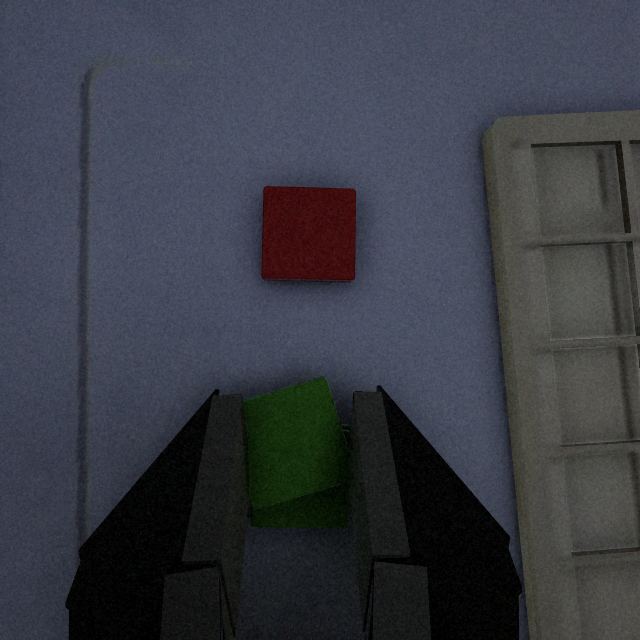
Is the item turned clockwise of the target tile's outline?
No.
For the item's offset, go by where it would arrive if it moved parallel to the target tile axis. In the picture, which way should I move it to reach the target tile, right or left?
right
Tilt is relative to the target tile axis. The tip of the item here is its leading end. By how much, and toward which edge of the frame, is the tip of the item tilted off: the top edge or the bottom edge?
12.5° toward the top edge
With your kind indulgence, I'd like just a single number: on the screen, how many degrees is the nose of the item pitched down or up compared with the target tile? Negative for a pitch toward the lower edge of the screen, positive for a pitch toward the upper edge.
+12.5°
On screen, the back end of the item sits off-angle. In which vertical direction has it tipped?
Down
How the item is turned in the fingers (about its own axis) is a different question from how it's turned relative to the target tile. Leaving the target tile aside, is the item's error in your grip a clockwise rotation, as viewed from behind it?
No
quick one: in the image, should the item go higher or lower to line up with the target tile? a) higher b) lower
b
